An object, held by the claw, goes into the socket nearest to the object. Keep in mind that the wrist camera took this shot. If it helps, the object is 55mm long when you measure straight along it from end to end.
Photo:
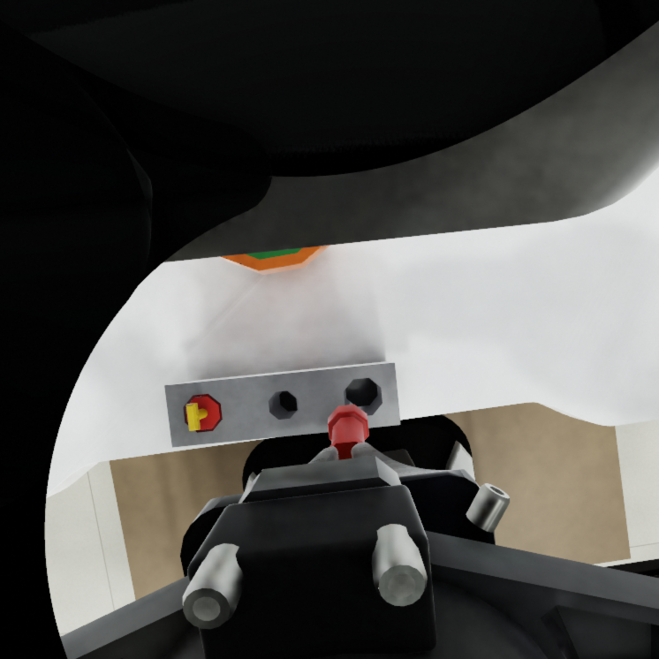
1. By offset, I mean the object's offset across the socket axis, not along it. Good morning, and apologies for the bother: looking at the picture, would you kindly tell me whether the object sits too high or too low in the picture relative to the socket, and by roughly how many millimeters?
Too low, by 9.2 mm
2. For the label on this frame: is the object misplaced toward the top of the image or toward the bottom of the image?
Bottom
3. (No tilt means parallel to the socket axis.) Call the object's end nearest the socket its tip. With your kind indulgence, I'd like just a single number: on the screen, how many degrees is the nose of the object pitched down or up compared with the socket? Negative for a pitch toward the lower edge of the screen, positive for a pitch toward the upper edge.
+13°
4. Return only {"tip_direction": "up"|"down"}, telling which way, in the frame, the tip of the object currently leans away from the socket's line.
{"tip_direction": "up"}
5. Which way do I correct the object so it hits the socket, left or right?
right
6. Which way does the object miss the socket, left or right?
left
